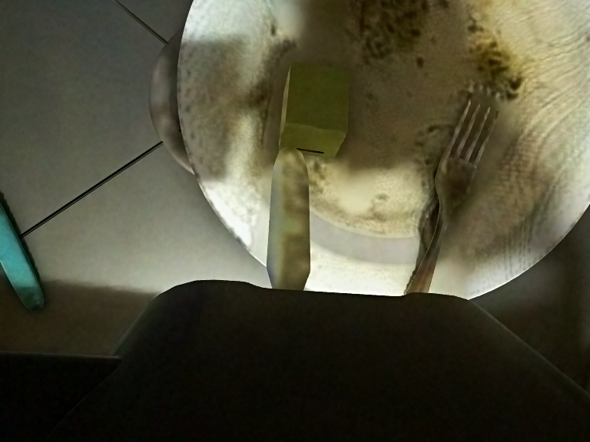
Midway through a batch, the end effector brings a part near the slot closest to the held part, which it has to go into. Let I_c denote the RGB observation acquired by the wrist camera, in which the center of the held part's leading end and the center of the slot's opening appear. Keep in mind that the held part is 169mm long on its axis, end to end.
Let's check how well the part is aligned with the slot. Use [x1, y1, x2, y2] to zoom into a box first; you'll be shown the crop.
[200, 50, 390, 240]
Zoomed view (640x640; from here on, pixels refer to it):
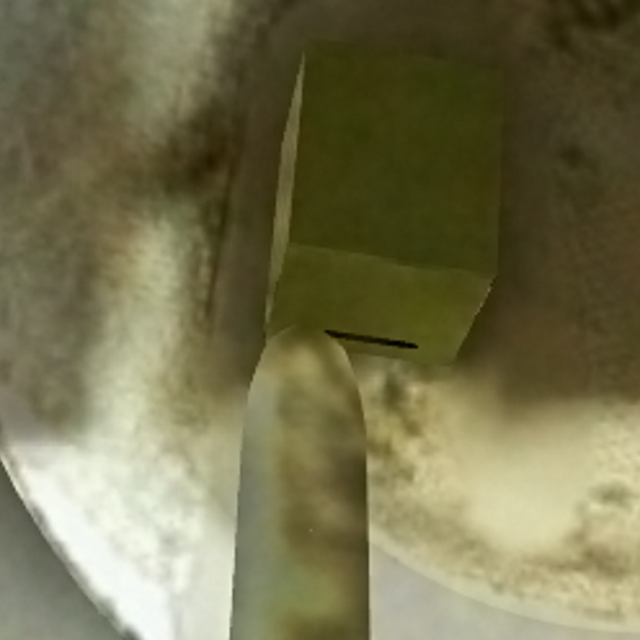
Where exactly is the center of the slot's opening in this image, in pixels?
[363, 338]
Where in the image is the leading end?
[307, 326]
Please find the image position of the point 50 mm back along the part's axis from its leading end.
[298, 566]
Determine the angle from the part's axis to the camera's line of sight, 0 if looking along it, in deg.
38.4°
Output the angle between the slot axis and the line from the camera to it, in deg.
59.4°
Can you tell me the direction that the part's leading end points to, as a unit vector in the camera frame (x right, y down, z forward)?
[0.02, -0.74, 0.67]
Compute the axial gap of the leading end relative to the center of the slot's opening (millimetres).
10.8 mm
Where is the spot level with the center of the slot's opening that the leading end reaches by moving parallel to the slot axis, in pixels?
[313, 266]
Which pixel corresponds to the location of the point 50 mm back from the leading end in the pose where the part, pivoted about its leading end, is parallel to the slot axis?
[281, 633]
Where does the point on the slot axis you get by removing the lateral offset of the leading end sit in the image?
[359, 395]
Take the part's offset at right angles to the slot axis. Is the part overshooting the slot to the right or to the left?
left
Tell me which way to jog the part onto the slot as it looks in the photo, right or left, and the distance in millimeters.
Right, 9.1 millimeters
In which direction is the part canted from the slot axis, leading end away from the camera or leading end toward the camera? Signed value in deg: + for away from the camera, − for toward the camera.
20.7
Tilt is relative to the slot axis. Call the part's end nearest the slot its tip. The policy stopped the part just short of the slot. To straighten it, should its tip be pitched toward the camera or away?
Its tip should be pitched toward the camera.
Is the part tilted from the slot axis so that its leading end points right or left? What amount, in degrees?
left, 2.1°
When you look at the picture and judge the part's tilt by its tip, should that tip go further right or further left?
The tip should go further right.
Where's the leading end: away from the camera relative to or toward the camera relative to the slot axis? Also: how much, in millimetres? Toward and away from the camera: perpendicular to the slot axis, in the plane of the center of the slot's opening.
toward, 20.6 mm
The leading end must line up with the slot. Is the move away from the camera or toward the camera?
away
